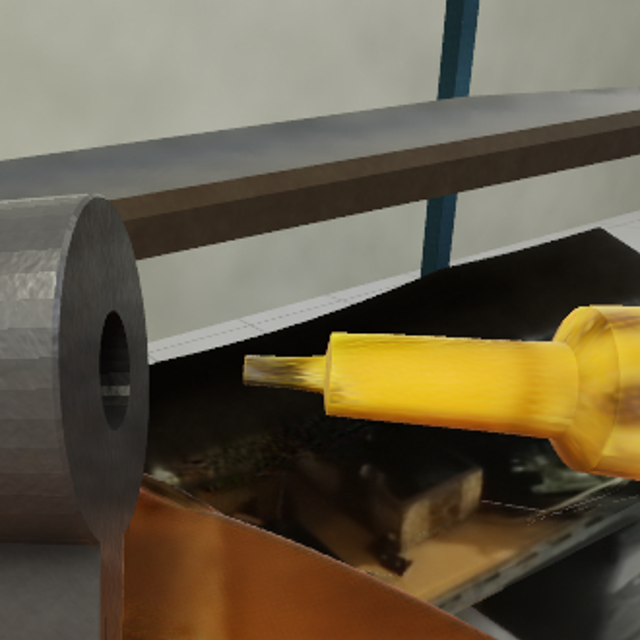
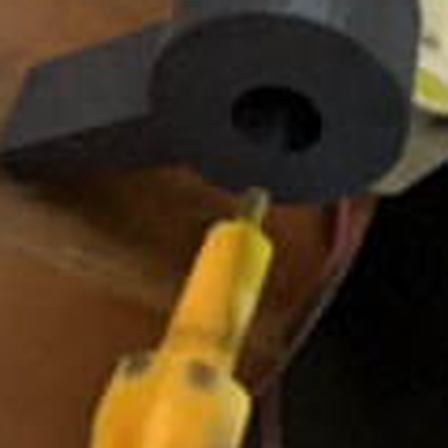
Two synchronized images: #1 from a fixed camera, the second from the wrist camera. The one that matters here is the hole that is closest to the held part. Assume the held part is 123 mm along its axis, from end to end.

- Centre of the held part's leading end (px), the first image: [245, 369]
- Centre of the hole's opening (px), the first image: [116, 371]
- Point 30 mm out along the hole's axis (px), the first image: [331, 366]
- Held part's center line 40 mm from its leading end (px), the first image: [573, 388]
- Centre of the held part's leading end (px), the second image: [258, 195]
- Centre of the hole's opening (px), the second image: [276, 121]
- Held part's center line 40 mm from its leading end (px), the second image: [187, 389]
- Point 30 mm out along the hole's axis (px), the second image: [248, 248]
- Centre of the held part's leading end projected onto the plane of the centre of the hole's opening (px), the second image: [274, 120]
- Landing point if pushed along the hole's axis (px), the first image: [115, 373]

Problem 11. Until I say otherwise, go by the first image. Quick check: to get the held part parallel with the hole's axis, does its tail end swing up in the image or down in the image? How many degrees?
Up, 4.7°

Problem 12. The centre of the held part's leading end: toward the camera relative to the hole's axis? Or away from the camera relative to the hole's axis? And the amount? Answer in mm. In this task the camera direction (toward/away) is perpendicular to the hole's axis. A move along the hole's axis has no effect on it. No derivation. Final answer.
Toward, 0.2 mm

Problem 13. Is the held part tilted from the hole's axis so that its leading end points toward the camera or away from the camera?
Away

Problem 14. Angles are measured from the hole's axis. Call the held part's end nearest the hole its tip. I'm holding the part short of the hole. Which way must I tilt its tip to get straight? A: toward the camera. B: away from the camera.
A
